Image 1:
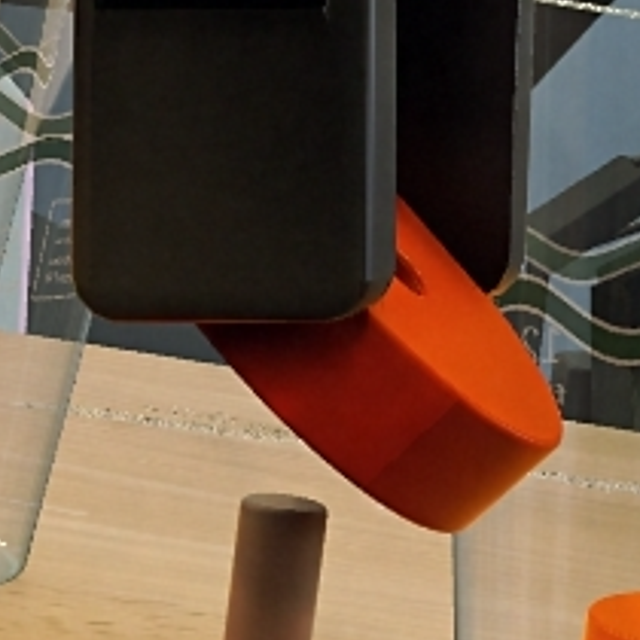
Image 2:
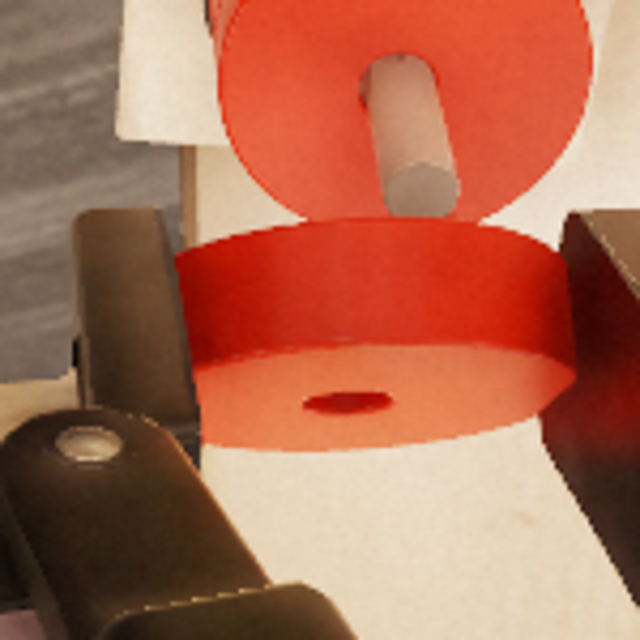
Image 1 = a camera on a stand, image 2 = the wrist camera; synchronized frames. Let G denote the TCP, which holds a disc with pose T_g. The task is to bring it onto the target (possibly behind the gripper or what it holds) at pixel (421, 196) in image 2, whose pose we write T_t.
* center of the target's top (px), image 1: (285, 501)
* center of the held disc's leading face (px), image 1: (294, 349)
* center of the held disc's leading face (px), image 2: (345, 287)
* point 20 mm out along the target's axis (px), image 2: (447, 320)
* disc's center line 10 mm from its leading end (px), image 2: (353, 401)
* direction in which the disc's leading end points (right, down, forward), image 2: [-0.03, -0.95, 0.30]
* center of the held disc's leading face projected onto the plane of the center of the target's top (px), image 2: (334, 208)
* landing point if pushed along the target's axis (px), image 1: (273, 520)

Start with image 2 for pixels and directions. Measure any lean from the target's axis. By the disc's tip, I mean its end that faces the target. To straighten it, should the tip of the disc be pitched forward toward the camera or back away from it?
The tip should be pitched back away from the camera.

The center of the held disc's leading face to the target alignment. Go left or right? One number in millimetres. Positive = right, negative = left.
7.8

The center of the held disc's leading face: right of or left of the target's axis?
left

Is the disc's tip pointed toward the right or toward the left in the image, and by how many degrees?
Toward the right, 5°

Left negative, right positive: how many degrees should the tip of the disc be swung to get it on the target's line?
-5°

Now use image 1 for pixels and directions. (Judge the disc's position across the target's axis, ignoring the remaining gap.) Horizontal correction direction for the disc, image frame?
right
